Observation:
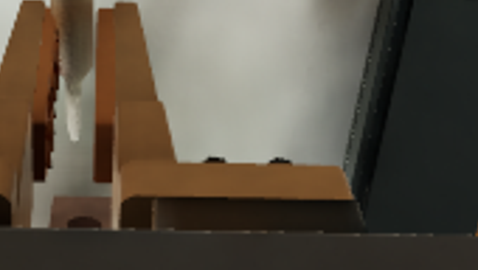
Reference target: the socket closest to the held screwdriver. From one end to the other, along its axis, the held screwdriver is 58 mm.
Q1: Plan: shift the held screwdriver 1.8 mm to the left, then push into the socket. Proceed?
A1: Not yet. That move goes the wrong way. Move the held screwdriver 1.8 mm to the right. Then slide it straight in.
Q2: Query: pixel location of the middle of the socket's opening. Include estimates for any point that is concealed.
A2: (84, 225)
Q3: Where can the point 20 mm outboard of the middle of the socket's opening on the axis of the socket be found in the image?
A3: (83, 154)
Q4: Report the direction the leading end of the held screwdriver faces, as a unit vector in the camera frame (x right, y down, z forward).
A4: [-0.02, 0.80, 0.60]
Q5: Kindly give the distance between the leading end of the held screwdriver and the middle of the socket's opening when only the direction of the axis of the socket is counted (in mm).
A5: 23.8 mm
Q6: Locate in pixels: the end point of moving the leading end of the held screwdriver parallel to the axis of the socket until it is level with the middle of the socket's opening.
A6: (76, 225)
